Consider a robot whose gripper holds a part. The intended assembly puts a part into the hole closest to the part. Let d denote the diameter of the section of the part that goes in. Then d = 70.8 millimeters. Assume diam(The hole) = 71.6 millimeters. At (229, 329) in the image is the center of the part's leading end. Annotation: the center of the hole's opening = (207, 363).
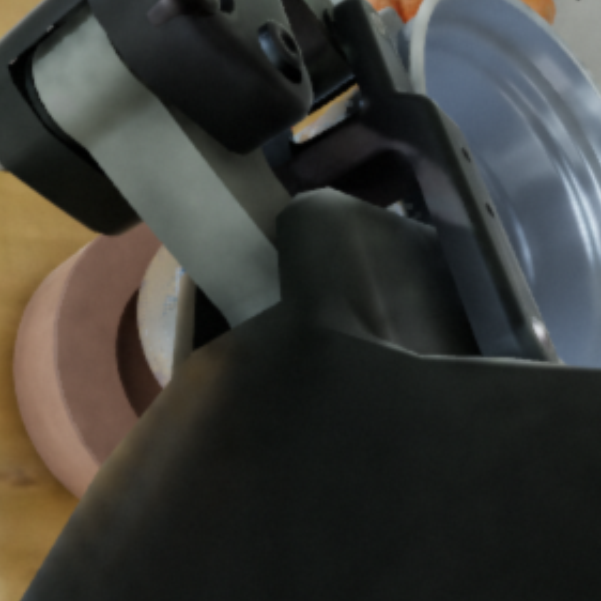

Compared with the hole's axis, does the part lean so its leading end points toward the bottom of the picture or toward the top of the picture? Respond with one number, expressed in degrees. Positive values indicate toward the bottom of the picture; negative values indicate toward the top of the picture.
-1
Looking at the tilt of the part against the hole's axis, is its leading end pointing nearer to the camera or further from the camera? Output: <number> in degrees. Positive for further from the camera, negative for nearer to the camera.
1
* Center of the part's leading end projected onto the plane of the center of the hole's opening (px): (178, 351)
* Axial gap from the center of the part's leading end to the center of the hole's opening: 30.6 mm
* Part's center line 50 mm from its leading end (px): (336, 285)
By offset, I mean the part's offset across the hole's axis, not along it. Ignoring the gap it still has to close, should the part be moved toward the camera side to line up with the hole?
No
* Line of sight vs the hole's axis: 36°
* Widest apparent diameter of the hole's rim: 203 px
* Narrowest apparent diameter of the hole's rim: 162 px
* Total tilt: 2°
